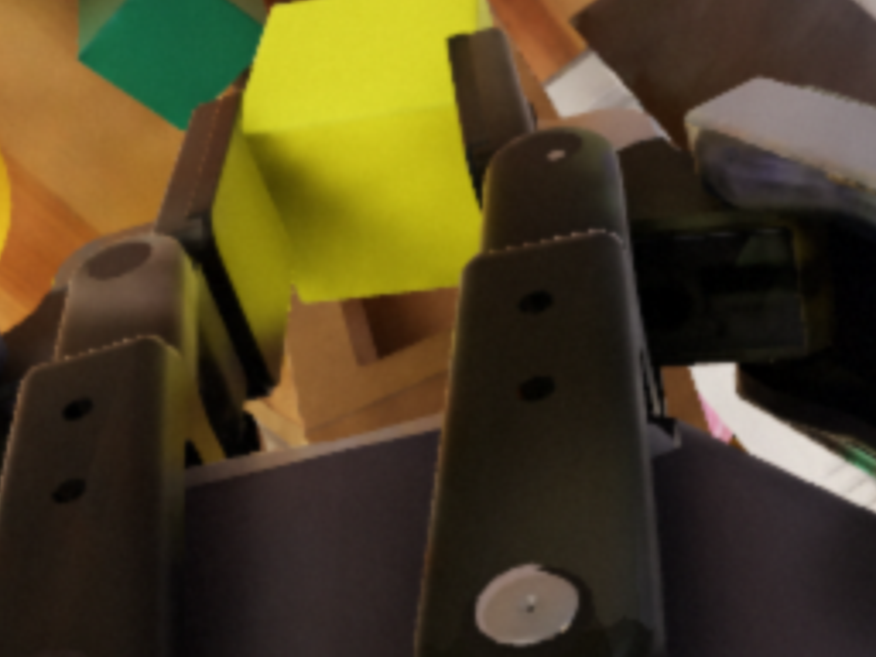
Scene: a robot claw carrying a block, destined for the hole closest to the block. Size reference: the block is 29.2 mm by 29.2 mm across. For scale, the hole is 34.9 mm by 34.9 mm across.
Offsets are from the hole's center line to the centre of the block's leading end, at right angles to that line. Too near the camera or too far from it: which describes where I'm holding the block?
Too near the camera.
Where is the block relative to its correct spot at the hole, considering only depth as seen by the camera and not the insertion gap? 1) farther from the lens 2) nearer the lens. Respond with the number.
2
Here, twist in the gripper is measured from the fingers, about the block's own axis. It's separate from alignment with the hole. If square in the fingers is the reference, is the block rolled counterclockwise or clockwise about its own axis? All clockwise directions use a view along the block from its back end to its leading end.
clockwise
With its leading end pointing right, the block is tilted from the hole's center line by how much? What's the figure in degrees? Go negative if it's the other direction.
-7
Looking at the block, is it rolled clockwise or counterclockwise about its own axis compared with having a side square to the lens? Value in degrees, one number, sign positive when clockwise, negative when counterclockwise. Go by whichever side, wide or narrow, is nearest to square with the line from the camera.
16
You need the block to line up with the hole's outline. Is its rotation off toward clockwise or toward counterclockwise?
It's off toward clockwise.
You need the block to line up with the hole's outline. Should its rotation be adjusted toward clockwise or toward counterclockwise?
It should be adjusted toward counterclockwise.
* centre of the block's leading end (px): [416, 219]
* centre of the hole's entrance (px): [439, 248]
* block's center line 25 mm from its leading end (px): [368, 73]
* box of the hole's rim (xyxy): [320, 141, 576, 369]
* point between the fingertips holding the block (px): [370, 146]
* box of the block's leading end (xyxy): [300, 138, 522, 307]
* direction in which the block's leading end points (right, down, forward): [0.27, 0.79, 0.55]
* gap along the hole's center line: 18.5 mm
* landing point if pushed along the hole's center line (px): [461, 307]
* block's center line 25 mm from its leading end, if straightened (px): [344, 80]
